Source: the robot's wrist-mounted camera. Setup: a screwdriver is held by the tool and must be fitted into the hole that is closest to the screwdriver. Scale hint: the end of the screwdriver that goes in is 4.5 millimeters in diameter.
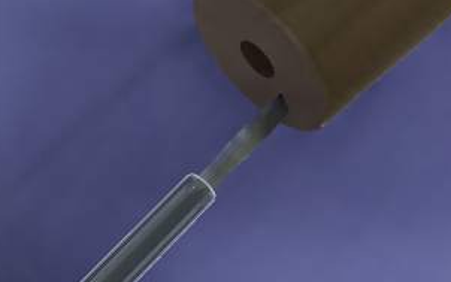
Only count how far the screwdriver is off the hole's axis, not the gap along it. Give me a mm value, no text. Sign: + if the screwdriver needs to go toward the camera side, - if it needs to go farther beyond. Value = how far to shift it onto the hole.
-4

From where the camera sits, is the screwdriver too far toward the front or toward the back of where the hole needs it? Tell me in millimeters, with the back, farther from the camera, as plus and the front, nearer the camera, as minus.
-4 mm

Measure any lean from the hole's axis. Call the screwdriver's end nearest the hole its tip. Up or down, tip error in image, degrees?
Up 5°

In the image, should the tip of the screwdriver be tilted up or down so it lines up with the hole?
down

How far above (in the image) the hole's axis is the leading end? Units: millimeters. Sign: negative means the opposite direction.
-6

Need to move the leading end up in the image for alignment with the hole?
Yes
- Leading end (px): (284, 102)
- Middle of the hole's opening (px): (257, 59)
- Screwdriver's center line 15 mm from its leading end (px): (199, 189)
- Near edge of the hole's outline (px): (264, 53)
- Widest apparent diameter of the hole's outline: 47 px
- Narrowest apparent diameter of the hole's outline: 19 px
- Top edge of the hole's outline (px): (241, 41)
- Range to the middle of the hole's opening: 17.9 cm
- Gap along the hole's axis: 3 mm
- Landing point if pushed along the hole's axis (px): (301, 88)
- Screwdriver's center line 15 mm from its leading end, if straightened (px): (191, 181)
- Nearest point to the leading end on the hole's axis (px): (240, 72)
